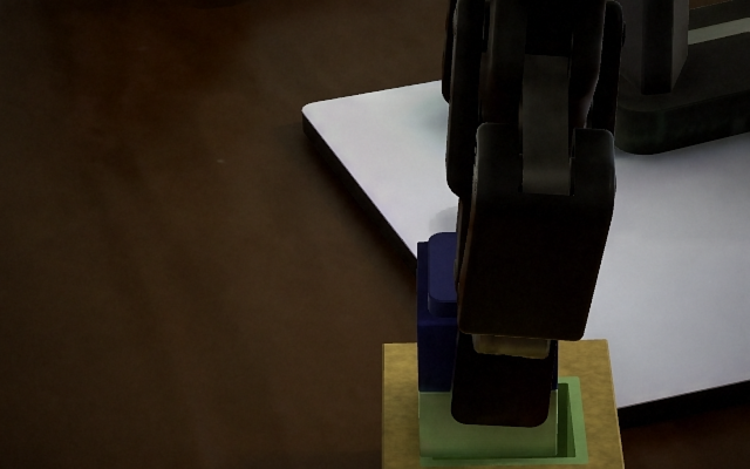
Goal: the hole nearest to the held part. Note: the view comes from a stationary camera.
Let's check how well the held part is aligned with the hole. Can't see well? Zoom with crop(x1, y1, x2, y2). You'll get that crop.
crop(330, 139, 660, 469)
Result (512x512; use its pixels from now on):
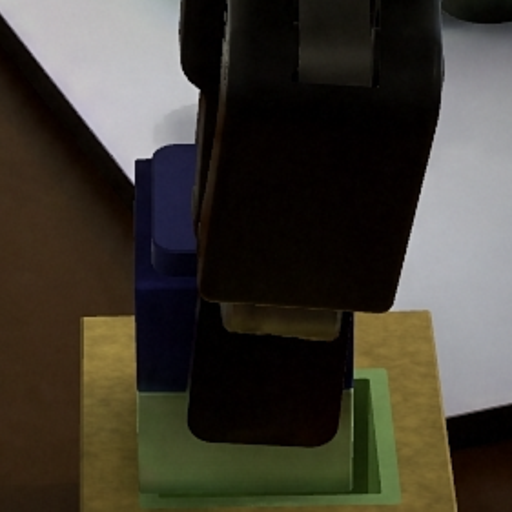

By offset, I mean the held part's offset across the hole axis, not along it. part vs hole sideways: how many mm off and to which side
3.4 mm, left

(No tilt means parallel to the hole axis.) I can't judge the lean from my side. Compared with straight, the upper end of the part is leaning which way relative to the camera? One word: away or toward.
toward

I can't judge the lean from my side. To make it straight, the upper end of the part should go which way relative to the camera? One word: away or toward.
away
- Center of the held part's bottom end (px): [243, 425]
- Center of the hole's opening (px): [265, 436]
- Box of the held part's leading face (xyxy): [138, 358, 352, 494]
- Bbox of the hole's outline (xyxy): [155, 378, 381, 498]
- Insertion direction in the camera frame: [0.02, 0.88, 0.47]
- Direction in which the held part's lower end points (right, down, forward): [0.03, 0.81, 0.59]
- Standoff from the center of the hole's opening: 2.3 mm
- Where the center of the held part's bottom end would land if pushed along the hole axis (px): [243, 438]
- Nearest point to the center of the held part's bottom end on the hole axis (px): [265, 424]
